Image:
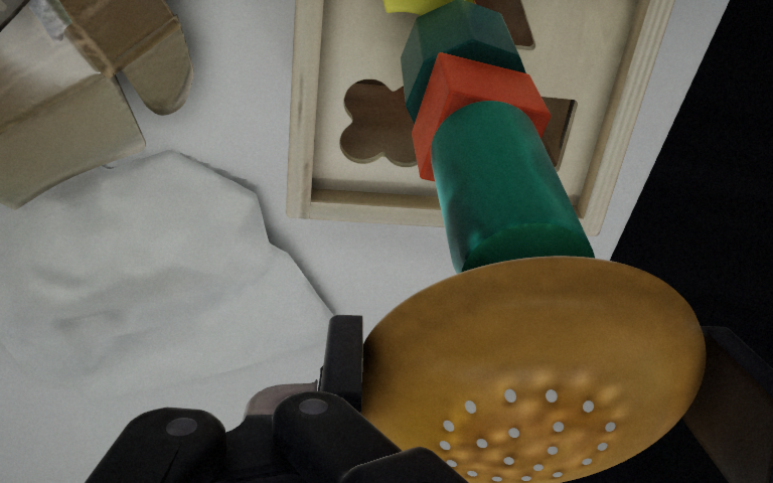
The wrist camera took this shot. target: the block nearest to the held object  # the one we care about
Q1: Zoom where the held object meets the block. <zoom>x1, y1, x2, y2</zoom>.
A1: <zoom>303, 13, 773, 483</zoom>
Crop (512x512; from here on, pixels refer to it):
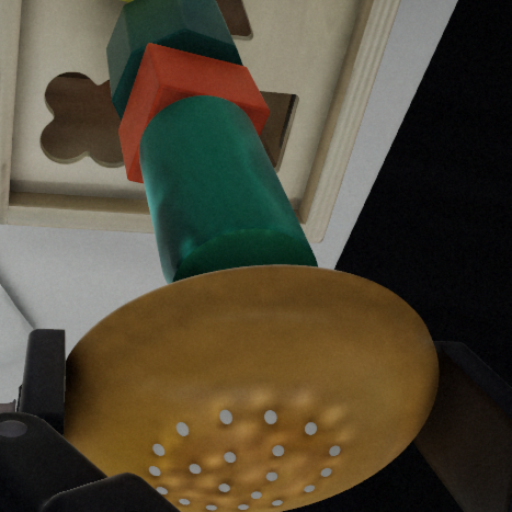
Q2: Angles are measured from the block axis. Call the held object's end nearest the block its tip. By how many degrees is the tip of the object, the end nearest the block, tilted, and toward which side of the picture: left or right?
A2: 4° to the right
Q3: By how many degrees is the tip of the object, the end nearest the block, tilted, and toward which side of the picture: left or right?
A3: 4° to the right
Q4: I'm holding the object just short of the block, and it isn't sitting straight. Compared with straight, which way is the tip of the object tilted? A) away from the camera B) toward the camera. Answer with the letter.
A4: B
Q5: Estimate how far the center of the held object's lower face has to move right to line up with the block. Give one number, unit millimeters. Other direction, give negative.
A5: 6
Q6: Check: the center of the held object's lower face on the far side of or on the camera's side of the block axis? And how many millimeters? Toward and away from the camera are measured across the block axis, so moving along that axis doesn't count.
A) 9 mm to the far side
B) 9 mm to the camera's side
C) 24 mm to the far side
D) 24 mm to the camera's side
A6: A
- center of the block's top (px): (245, 291)
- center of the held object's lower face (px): (239, 382)
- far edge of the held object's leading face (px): (269, 464)
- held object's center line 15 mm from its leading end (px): (253, 452)
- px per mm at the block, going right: 5.0
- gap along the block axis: 15 mm
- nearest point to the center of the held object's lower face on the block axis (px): (262, 340)
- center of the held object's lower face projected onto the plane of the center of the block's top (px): (224, 332)
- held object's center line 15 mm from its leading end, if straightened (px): (256, 441)
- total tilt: 12°
